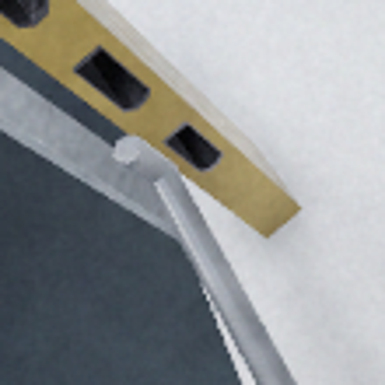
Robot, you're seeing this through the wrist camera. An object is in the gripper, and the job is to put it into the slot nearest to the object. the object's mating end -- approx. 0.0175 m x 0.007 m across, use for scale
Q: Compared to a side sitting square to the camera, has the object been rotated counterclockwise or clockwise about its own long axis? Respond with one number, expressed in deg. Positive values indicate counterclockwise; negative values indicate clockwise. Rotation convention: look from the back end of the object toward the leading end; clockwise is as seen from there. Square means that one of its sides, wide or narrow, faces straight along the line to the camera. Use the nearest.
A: 18

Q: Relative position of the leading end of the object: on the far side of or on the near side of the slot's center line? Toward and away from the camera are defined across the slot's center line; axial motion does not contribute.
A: Far side

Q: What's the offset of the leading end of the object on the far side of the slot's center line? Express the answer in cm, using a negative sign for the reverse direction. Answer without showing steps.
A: 0.9

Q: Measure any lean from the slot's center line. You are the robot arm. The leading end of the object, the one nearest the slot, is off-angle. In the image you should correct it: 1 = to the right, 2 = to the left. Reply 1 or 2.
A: 2

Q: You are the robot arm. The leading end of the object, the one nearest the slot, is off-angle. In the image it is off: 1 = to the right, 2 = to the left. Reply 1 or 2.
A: 1

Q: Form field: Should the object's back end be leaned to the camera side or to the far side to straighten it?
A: The back end should be leaned 4° to the camera side.

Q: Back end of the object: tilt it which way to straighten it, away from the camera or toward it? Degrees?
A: Toward the camera, 4°

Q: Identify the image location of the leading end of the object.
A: (143,154)

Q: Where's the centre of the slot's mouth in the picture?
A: (115,82)

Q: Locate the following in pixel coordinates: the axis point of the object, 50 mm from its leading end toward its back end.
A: (233,320)

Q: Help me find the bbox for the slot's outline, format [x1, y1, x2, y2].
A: [77, 51, 146, 108]

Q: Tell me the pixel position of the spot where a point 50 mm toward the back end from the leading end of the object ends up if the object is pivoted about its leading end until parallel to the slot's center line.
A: (240,307)

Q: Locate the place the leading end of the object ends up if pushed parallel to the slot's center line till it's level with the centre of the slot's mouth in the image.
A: (118,114)
